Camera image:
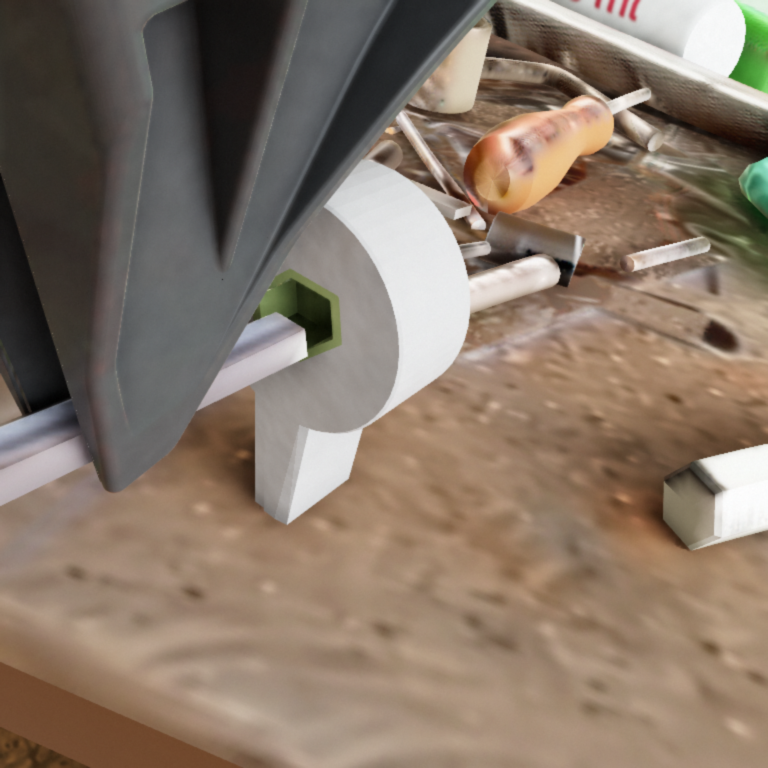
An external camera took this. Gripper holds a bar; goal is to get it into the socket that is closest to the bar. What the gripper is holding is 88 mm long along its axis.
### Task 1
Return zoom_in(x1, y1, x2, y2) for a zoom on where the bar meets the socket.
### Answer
zoom_in(220, 260, 380, 420)
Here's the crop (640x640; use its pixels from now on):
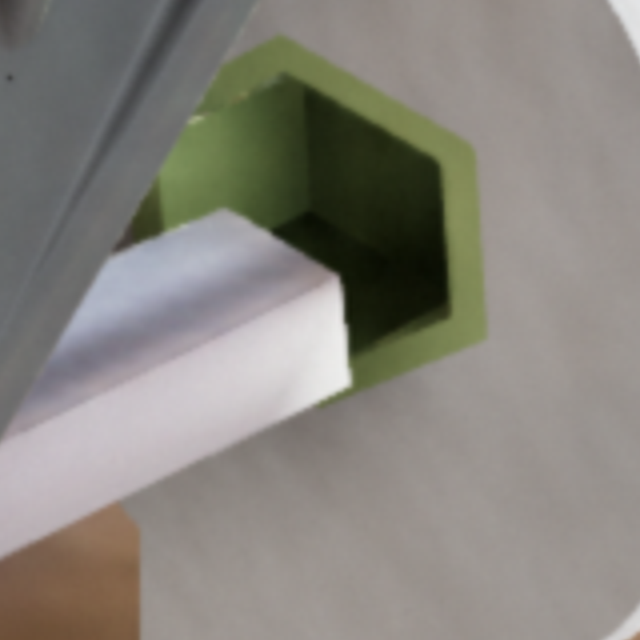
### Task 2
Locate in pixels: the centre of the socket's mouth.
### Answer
(300, 226)
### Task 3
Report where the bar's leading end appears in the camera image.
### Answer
(250, 309)
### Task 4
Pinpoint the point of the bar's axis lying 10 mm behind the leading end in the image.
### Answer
(95, 379)
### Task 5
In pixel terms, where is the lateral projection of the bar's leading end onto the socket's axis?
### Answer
(258, 247)
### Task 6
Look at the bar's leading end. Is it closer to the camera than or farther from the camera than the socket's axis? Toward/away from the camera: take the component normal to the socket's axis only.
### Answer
Farther
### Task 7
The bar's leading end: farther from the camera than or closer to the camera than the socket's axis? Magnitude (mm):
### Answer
Farther, 2.5 mm
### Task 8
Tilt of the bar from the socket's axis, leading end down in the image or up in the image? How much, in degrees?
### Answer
Down, 2°
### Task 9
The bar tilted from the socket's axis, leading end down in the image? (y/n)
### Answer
Yes
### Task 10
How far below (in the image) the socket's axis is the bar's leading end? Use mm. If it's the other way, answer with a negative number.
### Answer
2.3
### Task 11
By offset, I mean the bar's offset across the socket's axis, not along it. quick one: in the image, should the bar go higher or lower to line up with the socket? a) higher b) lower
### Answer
a
